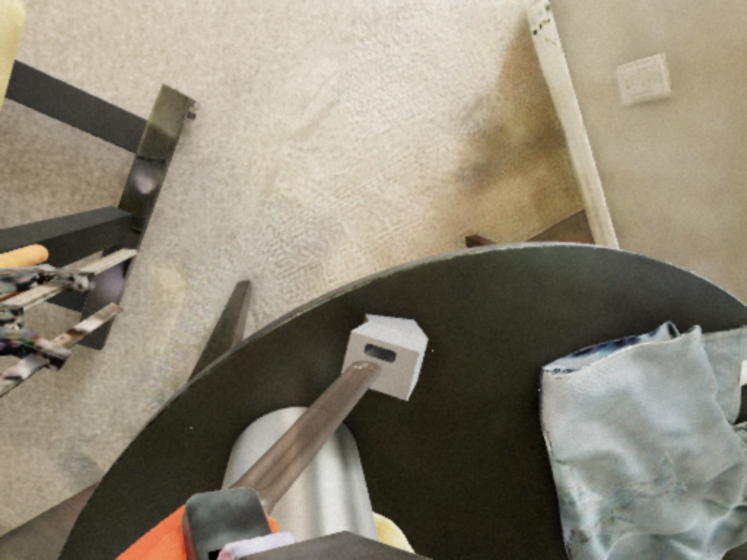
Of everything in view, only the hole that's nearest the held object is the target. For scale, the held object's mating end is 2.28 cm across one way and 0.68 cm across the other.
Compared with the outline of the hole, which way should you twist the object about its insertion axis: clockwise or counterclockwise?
Twist it clockwise.

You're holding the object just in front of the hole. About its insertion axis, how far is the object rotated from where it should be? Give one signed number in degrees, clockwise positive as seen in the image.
-7.8°

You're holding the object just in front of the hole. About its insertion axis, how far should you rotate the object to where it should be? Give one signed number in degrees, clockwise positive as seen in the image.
+7.8°

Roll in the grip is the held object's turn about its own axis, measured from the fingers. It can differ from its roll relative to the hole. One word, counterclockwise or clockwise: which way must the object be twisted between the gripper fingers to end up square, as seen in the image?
clockwise

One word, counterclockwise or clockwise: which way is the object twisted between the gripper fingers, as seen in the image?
counterclockwise

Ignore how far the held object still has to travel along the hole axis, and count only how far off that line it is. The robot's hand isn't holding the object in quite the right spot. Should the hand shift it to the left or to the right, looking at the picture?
It should shift it to the right.

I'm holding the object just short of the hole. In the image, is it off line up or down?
down
